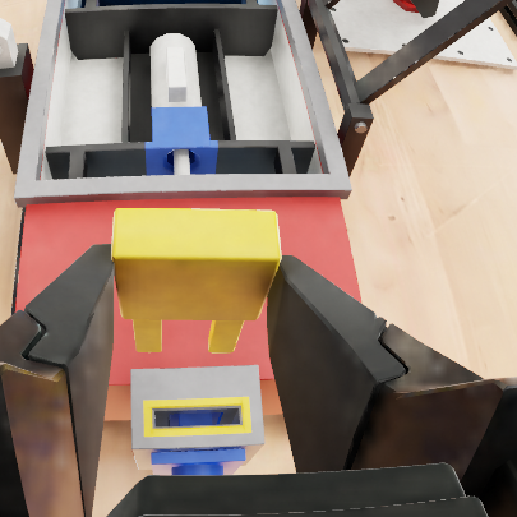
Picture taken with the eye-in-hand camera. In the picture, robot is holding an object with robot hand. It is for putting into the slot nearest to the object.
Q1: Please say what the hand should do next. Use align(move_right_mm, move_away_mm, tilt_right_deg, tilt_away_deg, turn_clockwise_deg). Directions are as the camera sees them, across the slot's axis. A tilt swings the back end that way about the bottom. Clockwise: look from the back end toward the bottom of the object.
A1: align(6.5, -10.6, 0, 0, -2)
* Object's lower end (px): [184, 350]
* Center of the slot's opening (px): [197, 416]
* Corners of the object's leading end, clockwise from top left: [139, 345], [229, 346], [229, 354], [139, 354]
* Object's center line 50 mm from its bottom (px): [193, 261]
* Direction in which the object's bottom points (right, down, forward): [0.01, 0.44, 0.90]
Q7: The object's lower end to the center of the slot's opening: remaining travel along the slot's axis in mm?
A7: Hard to tell from nearly end-on: about 24 to 43 mm. A side view would help.
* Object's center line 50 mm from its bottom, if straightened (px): [191, 260]
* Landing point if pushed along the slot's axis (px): [181, 382]
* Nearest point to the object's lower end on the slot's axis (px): [203, 390]
